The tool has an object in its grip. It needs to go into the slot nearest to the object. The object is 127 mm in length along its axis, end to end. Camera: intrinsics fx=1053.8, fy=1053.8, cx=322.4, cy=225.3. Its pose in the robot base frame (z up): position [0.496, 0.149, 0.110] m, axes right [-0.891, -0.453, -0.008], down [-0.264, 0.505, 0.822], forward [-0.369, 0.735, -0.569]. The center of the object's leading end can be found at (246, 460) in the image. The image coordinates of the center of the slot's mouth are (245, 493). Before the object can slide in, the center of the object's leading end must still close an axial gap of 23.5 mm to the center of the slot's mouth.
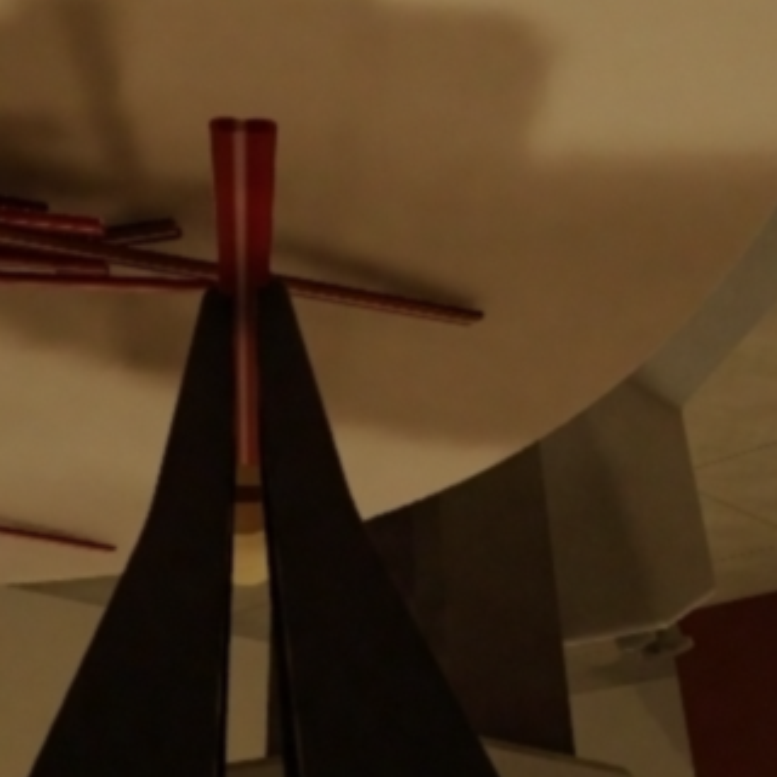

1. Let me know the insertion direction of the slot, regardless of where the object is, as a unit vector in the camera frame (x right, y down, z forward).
[-0.05, 0.57, 0.82]
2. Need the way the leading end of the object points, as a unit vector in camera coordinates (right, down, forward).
[-0.06, 0.43, 0.90]
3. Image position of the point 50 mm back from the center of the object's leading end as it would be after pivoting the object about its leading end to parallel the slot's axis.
(243, 338)
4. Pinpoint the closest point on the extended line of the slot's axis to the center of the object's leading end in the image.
(244, 451)
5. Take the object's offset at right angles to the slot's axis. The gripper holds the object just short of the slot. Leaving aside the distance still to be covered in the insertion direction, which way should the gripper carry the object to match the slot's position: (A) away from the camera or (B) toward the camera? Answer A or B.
A
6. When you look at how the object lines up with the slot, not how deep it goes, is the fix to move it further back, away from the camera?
Yes
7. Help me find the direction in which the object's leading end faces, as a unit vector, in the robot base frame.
[-0.39, 0.91, -0.15]
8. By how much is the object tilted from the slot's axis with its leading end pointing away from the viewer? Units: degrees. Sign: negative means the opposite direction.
+9
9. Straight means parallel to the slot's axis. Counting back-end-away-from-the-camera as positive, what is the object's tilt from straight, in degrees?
-9 degrees
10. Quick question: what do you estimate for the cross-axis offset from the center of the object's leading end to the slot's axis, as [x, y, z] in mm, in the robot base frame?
[0.3, 0.1, -1.9]
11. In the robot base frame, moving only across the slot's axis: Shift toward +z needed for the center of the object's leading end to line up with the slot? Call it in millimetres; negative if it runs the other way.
-1.9
